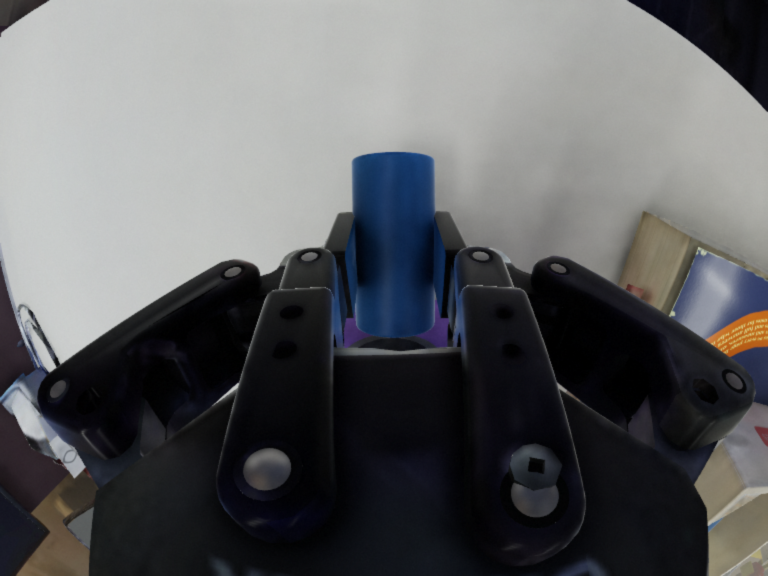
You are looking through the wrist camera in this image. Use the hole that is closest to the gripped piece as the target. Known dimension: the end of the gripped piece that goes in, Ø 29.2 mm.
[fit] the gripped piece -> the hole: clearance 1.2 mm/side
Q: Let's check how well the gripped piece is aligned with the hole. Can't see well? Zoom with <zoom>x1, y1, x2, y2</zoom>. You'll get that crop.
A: <zoom>200, 50, 620, 470</zoom>
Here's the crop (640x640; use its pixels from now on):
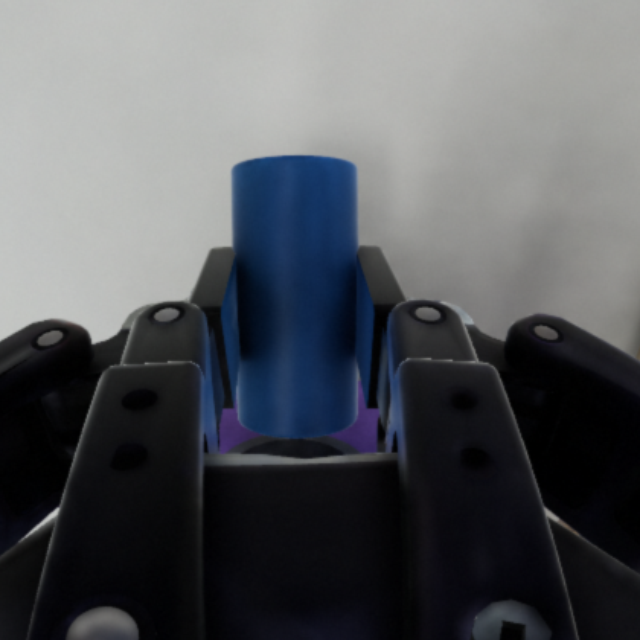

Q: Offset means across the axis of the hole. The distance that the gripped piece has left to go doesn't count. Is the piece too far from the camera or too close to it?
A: Too far from the camera, by 7.1 mm.

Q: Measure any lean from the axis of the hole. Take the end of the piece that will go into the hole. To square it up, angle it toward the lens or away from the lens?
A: Away from the lens

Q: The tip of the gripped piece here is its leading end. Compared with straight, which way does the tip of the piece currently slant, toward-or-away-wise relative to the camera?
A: Toward the camera

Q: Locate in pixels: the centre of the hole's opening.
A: (291, 473)

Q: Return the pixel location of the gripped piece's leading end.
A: (297, 418)

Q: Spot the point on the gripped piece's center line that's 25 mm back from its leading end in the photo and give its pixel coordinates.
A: (296, 316)

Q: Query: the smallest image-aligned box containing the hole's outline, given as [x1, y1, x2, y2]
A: [227, 439, 356, 514]

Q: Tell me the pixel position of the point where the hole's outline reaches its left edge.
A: (227, 473)

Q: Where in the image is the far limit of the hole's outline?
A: (291, 438)

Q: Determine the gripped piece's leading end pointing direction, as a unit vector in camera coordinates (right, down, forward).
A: [0.02, 0.98, 0.21]

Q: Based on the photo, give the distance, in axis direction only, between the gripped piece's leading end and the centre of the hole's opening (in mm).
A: 11.2

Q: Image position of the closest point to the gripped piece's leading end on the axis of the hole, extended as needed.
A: (291, 433)

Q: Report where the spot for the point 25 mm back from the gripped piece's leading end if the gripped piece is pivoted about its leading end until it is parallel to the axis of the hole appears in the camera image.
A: (296, 321)

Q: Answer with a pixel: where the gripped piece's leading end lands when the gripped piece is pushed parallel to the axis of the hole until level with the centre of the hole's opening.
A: (298, 456)
